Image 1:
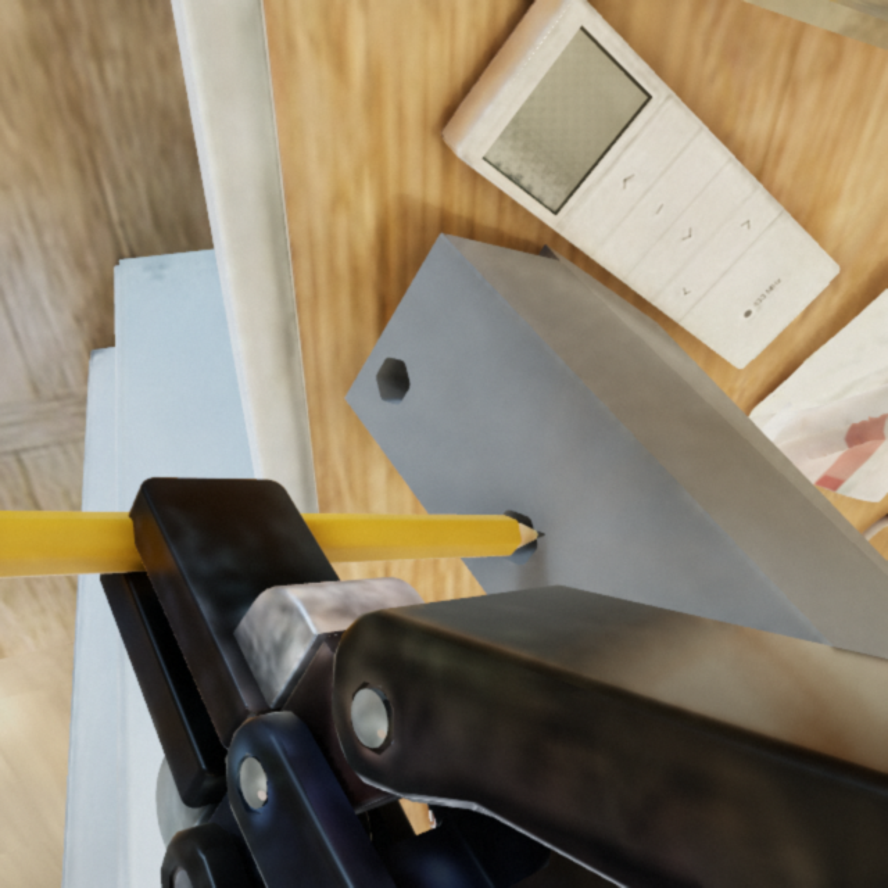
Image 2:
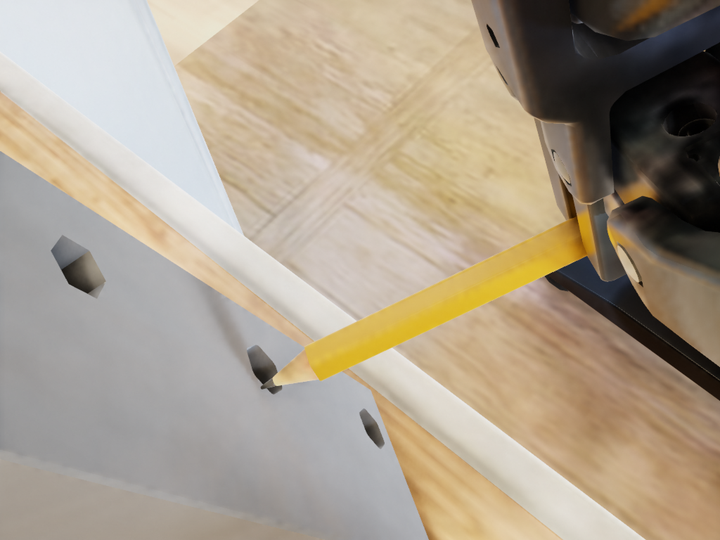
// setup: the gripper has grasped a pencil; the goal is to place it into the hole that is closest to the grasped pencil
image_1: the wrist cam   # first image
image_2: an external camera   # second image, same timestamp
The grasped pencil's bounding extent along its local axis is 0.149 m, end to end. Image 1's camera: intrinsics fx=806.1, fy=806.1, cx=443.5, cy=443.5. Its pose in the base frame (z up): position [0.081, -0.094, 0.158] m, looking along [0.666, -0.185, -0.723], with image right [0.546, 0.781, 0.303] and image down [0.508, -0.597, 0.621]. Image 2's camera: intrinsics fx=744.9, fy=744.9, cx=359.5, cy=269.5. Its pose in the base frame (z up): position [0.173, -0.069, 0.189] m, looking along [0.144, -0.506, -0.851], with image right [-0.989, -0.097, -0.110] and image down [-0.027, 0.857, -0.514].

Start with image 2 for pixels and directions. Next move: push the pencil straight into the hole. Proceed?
Not yet. Tilt the pencil's rear end 5 degrees toward the top of the picture and 4 degrees nearer to the camera, pivoting on its leading end. Move the pencil 3 mm toward the top of the picture and 7 mm further from the camera. Then guide it straight in.
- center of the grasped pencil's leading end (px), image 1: (543, 534)
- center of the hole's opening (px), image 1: (514, 537)
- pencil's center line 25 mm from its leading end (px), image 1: (459, 536)
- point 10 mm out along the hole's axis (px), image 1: (484, 543)
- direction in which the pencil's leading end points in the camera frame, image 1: [0.71, 0.07, 0.70]
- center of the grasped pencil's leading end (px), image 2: (260, 388)
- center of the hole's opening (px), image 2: (264, 369)
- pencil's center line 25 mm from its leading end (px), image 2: (375, 333)
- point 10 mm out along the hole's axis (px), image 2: (305, 345)
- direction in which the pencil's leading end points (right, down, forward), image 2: [-0.89, 0.44, 0.14]
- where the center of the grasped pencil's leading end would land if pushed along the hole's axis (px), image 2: (259, 388)
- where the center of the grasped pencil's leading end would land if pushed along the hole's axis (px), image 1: (544, 534)
